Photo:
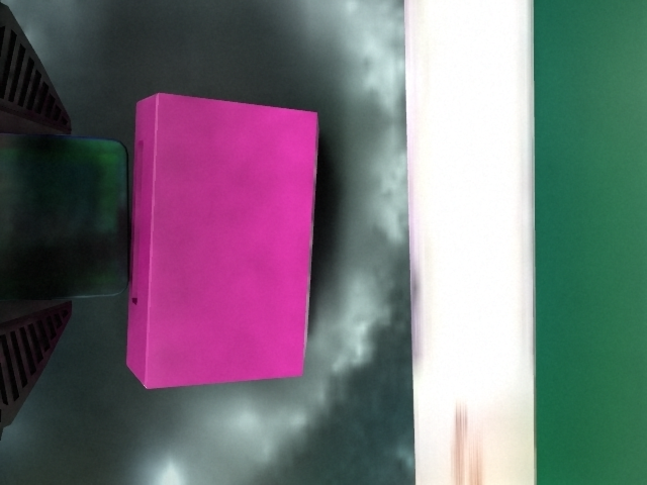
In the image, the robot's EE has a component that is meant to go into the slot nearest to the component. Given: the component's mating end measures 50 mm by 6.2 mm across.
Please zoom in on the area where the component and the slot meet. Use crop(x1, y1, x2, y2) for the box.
crop(0, 70, 300, 370)
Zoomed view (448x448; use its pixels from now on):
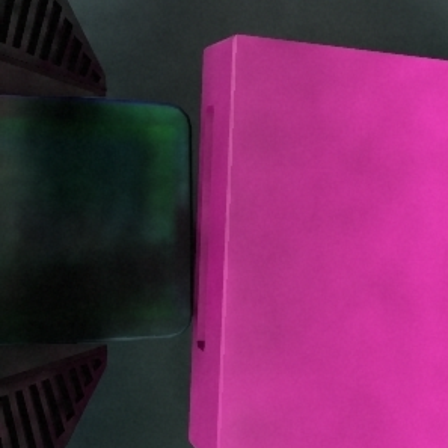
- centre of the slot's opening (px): (205, 228)
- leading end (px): (189, 221)
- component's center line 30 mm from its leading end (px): (38, 220)
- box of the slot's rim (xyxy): [196, 104, 213, 352]
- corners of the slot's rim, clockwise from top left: (205, 106), (213, 104), (204, 352), (196, 346)
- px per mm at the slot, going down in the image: 4.8
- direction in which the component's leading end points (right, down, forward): [0.87, -0.01, 0.49]
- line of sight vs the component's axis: 77 degrees
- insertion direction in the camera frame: [0.88, 0.02, 0.47]
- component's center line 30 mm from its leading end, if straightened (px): (38, 215)
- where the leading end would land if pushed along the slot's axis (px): (196, 221)
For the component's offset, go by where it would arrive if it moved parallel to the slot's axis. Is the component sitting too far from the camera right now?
Yes
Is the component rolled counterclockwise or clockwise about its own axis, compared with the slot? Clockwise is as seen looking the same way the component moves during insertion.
counterclockwise
